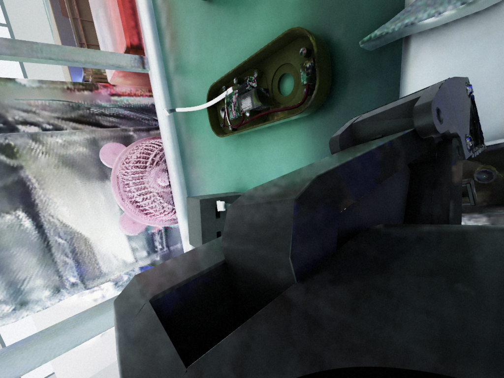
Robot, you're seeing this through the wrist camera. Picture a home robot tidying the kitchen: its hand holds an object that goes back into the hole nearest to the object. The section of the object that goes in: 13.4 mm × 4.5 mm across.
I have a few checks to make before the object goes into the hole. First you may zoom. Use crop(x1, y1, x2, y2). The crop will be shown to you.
crop(170, 160, 270, 260)
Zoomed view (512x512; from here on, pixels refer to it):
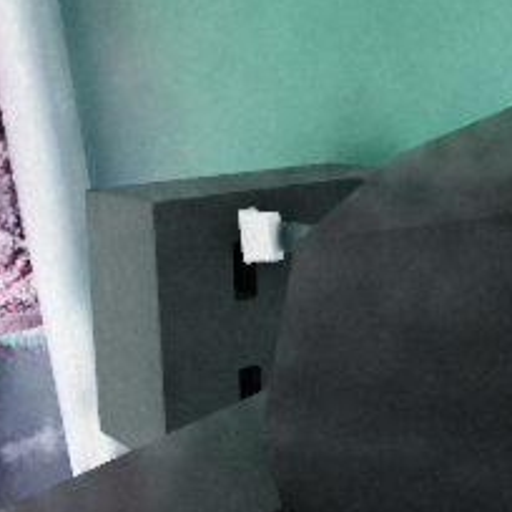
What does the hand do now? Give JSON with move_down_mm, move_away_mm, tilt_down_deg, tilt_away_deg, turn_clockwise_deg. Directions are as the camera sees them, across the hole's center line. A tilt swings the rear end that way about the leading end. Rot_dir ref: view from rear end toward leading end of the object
{"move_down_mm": 8.4, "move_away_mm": 6.6, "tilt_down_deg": 10, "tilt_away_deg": 3, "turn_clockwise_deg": 1}
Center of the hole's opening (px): [245, 269]
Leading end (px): [246, 236]
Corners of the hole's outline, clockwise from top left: [231, 241], [255, 238], [257, 297], [235, 302]
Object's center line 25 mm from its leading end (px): [299, 228]
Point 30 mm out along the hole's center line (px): [309, 286]
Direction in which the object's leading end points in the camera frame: [-0.62, 0.13, 0.78]
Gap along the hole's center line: 7.3 mm
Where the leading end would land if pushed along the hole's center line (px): [231, 232]
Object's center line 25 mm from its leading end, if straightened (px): [301, 247]
